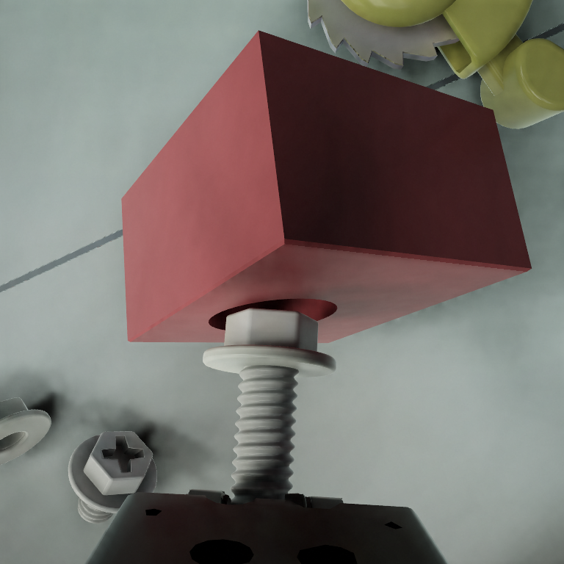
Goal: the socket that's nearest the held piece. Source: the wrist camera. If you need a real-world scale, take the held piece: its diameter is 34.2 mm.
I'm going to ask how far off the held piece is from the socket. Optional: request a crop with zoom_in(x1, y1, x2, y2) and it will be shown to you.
zoom_in(130, 240, 440, 550)
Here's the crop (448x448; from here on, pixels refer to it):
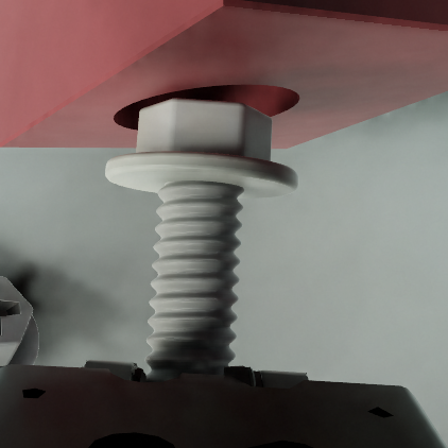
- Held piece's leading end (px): (206, 110)
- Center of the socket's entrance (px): (207, 110)
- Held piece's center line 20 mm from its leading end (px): (199, 221)
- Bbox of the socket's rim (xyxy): [113, 84, 299, 131]
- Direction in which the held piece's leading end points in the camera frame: [0.06, -0.96, 0.27]
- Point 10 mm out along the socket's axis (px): (213, 161)
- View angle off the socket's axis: 77°
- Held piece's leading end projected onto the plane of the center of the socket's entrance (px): (205, 99)
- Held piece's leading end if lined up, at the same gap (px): (208, 121)

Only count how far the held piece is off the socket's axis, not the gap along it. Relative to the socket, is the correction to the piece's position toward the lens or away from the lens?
Away from the lens

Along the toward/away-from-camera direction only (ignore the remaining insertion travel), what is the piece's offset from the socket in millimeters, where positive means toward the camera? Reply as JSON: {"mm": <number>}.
{"mm": 9.1}

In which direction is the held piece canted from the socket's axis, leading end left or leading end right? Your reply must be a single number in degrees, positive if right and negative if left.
10

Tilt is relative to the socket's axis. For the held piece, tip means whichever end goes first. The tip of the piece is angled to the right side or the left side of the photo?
It is angled to the right side.

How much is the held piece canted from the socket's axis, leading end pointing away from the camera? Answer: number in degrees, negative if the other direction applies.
0
